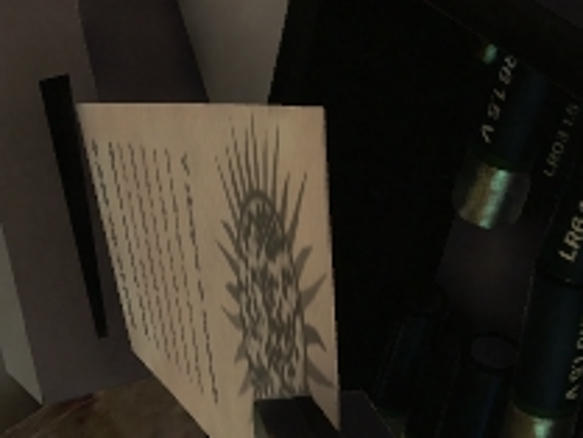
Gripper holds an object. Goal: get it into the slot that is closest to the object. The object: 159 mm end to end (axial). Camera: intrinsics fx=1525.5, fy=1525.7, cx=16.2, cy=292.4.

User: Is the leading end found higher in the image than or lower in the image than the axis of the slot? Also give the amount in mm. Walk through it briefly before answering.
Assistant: Leading end at (105, 228), slot at (73, 210)
Gap along the axis ≈ 15.4 mm
Pushed straight in, it lands at (88, 223)
Its miss has a component of 13.5 px down in the image
Scale that way ≈ 4.68 px/mm
Offset = 13.5 / 4.68 = 2.9 mm
Answer: Lower, 2.9 mm
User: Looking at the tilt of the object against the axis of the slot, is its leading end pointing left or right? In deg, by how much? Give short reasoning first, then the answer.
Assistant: Leading end at (105, 228)
50 mm back along its center line: (148, 254)
If it were straight, that would be at (173, 249)
The difference has a component of 24.4 px left
At about 5.63 px/mm, that's 24.4 / 5.63 = 4.3 mm
Its rear end leans asin(4.3 / 50) = 5° that way, so its leading end points right
Answer: Right, 5°
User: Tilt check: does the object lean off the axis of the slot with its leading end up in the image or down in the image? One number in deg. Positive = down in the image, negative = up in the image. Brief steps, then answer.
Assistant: Leading end at (105, 228)
50 mm back along its center line: (148, 254)
If it were straight, that would be at (173, 249)
The difference has a component of 4.0 px down in the image
At about 5.8 px/mm, that's 4.0 / 5.8 = 0.7 mm
Its rear end leans asin(0.7 / 50) = 1° that way, so its leading end points up in the image
Answer: -1
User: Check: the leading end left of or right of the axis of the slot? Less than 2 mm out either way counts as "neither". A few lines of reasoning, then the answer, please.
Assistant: Leading end at (105, 228), slot at (73, 210)
Gap along the axis ≈ 15.4 mm
Pushed straight in, it lands at (88, 223)
Its miss has a component of 14.9 px right
Scale that way ≈ 4.57 px/mm
Offset = 14.9 / 4.57 = 3.3 mm
Answer: Right
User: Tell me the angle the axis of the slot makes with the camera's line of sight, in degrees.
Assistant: 13°
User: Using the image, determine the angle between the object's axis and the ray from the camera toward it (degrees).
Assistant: 10°
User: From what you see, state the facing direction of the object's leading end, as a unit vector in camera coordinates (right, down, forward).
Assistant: [-0.09, -0.13, 0.99]
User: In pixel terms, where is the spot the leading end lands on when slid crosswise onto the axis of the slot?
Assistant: (89, 214)
